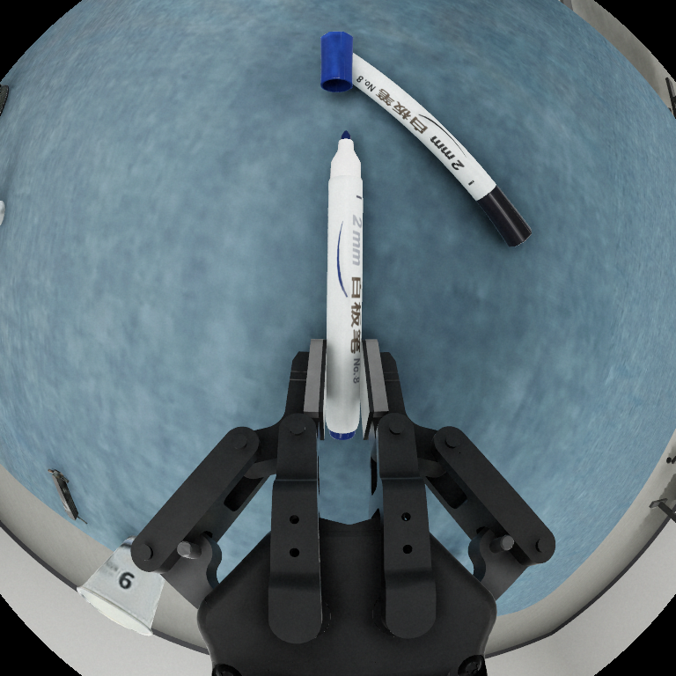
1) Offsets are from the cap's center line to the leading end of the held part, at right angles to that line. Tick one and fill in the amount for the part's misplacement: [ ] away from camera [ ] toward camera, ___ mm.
Away from camera, 2.1 mm

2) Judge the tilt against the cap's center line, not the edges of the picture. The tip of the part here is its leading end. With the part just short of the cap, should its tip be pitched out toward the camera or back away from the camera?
Out toward the camera

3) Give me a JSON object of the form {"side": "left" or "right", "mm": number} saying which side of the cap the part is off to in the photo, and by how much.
{"side": "right", "mm": 4.3}

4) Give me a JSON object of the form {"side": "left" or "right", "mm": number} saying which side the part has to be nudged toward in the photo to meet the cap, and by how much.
{"side": "left", "mm": 4.3}
